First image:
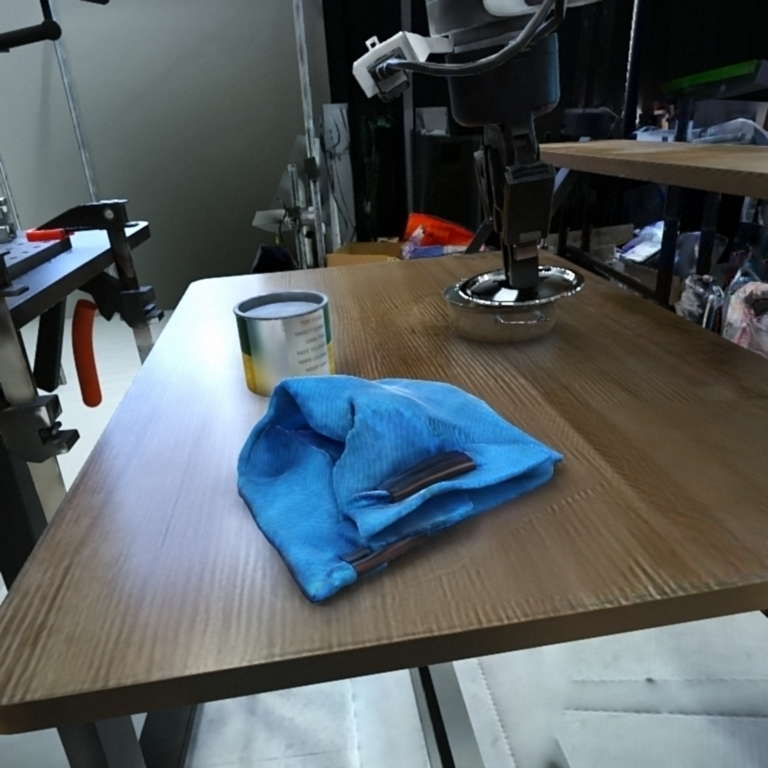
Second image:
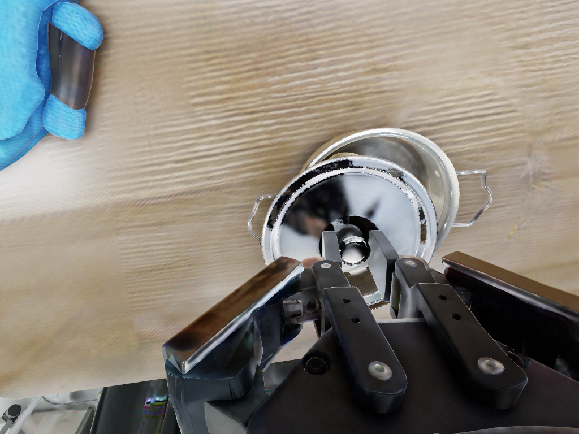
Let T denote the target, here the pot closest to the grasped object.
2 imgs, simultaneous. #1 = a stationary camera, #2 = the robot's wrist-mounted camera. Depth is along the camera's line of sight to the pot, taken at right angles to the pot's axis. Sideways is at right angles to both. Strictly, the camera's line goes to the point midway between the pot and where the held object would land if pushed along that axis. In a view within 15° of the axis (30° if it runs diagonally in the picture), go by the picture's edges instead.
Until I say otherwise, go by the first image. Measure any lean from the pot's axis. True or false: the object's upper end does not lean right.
true

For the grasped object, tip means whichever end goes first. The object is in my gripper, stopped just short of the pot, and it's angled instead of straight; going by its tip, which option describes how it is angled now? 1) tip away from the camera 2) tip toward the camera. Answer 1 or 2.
1

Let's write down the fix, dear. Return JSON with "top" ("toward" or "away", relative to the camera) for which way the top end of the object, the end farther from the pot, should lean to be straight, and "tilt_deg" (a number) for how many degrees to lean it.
{"top": "away", "tilt_deg": 3}

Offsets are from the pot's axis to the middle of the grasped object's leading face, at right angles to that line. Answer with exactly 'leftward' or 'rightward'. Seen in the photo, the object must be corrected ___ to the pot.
leftward

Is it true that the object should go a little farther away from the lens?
Yes

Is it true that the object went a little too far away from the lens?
No

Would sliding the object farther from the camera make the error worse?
No
